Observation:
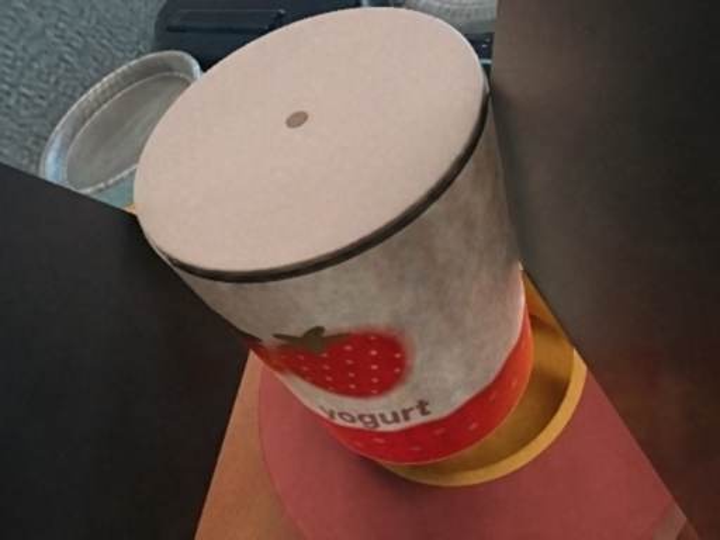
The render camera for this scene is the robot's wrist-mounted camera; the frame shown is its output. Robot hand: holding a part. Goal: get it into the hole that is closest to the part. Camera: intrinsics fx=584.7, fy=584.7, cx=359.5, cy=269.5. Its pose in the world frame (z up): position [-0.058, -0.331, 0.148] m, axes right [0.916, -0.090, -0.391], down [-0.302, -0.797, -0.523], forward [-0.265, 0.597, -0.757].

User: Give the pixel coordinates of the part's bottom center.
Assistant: (415, 352)
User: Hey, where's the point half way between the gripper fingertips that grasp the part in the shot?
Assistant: (357, 240)
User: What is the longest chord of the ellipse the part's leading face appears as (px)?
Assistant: 228
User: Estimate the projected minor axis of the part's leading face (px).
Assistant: 200
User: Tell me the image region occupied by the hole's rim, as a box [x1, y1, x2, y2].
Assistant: [346, 257, 573, 472]
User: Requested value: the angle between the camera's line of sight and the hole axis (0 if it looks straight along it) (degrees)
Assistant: 29
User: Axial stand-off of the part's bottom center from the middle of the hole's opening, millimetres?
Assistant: 8 mm
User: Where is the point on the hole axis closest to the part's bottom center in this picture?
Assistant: (440, 337)
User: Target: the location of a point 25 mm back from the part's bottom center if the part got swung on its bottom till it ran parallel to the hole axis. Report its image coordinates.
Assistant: (368, 290)
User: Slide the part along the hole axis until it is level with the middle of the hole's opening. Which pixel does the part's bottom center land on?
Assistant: (427, 368)
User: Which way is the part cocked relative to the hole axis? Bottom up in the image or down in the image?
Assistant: down
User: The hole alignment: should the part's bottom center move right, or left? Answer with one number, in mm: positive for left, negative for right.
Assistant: -5
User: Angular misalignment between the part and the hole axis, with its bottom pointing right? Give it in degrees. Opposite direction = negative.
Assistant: -5
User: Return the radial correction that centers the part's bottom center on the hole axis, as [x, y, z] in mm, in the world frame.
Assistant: [5.5, 1.7, 0.0]
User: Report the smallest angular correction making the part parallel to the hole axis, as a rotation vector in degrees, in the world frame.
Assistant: [1, -5, 0]
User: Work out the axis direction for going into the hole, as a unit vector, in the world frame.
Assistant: [0.00, 0.00, -1.00]
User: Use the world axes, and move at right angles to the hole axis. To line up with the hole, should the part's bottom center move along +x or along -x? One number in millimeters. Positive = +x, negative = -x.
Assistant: 6
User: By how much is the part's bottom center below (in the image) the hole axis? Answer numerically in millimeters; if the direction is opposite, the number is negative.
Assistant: 2
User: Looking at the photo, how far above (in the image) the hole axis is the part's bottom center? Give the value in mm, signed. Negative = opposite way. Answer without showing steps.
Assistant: -2
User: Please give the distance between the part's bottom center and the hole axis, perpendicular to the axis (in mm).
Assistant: 6
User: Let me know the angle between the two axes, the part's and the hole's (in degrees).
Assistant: 5
